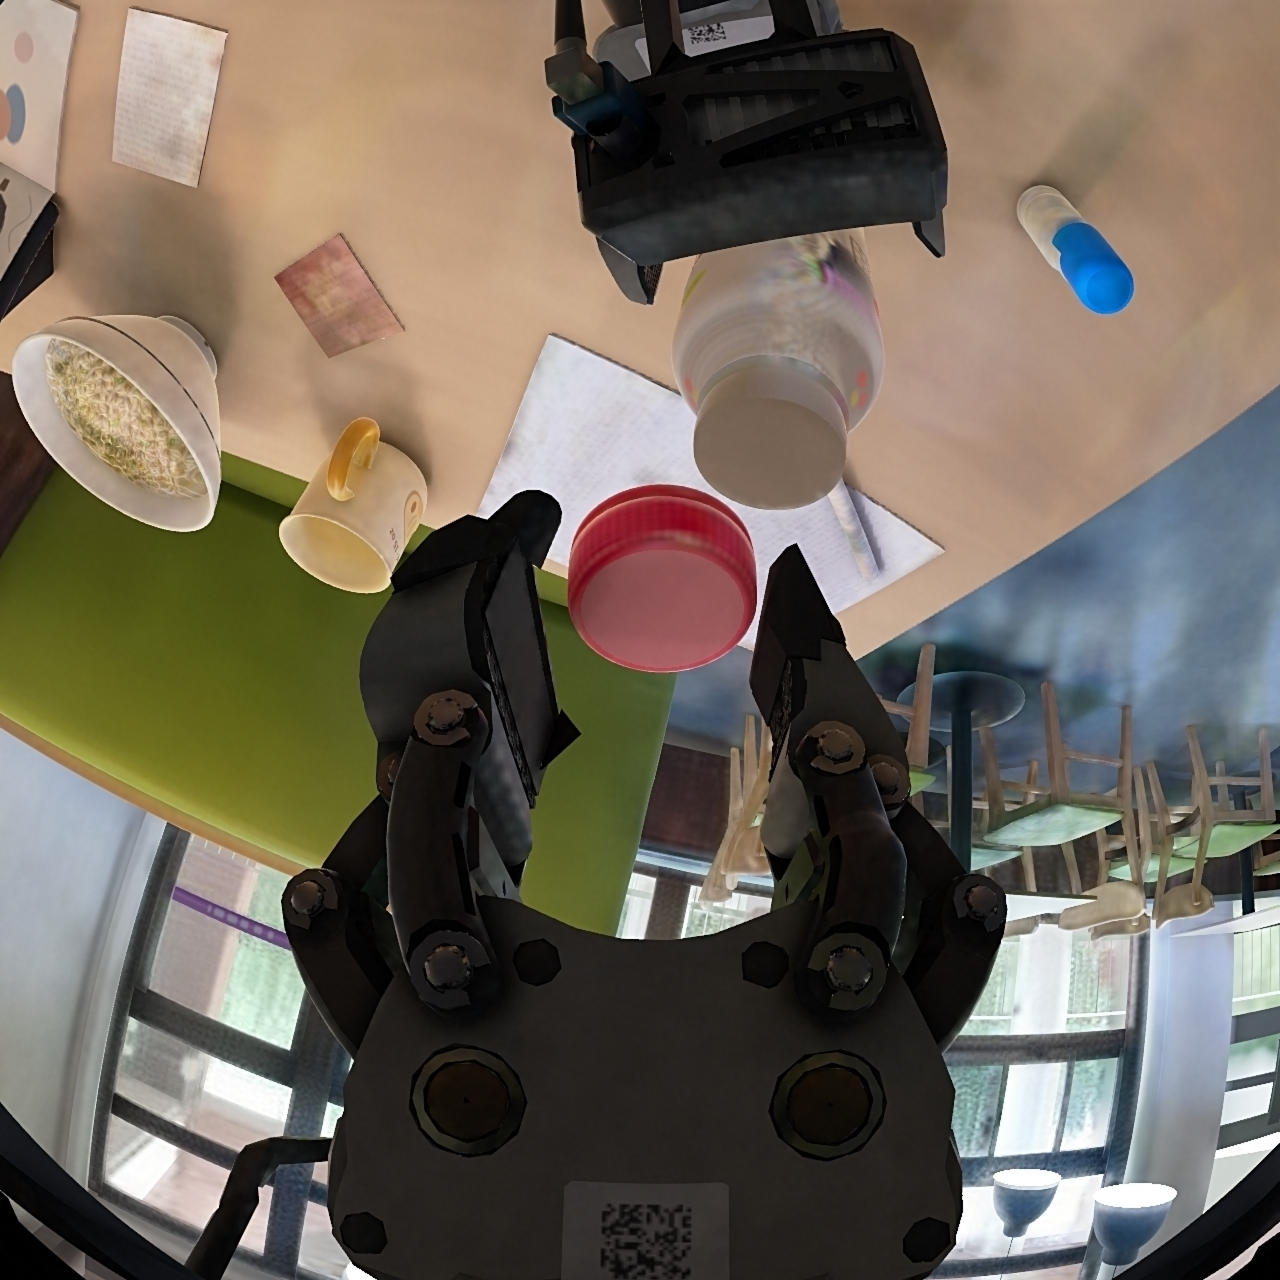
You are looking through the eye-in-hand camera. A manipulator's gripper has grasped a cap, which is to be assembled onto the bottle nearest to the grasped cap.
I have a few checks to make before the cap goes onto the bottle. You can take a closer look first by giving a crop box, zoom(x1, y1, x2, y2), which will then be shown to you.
zoom(450, 190, 940, 680)
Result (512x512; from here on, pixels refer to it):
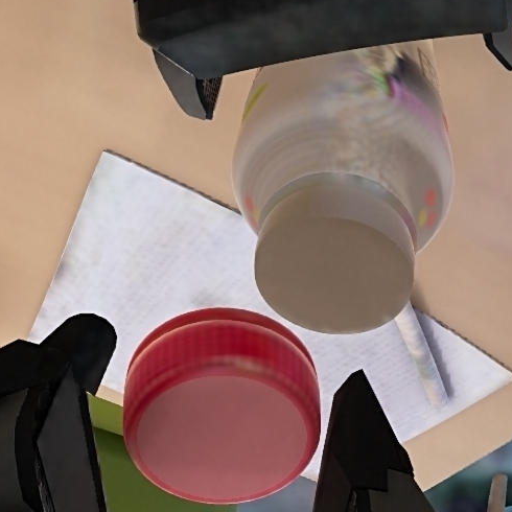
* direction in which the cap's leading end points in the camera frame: [0.02, -0.72, 0.69]
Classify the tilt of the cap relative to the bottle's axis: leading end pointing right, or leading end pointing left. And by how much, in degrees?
9.5° left
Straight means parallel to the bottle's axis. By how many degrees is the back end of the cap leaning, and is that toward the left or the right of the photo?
9.5°, toward the right.
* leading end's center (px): (221, 387)
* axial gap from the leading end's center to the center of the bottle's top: 29.2 mm
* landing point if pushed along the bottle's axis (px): (242, 293)
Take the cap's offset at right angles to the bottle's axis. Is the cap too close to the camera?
No.
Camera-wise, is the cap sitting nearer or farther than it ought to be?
farther
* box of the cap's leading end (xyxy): [127, 306, 316, 454]
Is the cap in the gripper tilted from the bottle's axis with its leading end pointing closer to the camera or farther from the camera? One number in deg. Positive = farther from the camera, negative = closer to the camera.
+14.5
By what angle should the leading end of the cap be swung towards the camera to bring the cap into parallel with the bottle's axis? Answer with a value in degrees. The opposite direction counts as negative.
+14.5
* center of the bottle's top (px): (333, 281)
